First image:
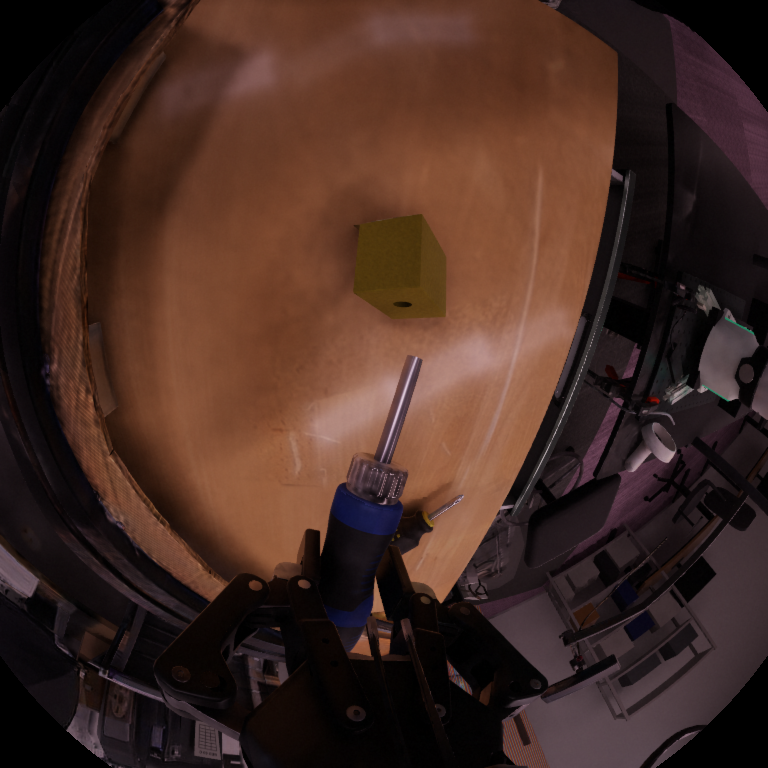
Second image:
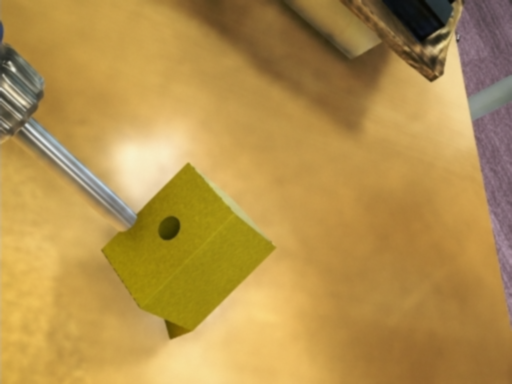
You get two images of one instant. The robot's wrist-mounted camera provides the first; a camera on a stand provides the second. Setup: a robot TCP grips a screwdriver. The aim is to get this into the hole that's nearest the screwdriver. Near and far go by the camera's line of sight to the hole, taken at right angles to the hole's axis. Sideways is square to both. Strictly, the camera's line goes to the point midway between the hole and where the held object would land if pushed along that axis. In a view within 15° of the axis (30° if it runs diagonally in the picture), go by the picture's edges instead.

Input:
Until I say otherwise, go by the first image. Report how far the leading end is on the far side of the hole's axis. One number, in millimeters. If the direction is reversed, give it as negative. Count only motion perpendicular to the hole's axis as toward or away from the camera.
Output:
1.7
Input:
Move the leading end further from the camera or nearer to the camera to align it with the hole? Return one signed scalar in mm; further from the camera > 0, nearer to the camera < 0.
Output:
-1.7
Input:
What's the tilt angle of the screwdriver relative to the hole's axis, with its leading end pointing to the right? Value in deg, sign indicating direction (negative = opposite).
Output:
14
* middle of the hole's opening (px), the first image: x=402, y=304
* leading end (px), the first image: x=415, y=357
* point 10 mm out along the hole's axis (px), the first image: x=401, y=324
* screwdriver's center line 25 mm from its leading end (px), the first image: x=399, y=408
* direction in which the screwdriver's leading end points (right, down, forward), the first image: [0.30, -0.95, 0.05]
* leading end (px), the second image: x=126, y=221
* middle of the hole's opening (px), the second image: x=169, y=228
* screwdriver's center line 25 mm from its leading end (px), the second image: x=74, y=174
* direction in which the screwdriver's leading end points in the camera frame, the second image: [0.47, 0.57, 0.67]
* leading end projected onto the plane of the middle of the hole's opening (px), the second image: x=169, y=247
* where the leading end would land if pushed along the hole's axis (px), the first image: x=417, y=306
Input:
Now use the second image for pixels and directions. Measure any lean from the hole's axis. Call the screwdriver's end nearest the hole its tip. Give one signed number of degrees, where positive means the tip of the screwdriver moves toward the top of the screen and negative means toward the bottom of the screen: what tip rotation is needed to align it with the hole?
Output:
8
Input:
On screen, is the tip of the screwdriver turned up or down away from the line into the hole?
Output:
down
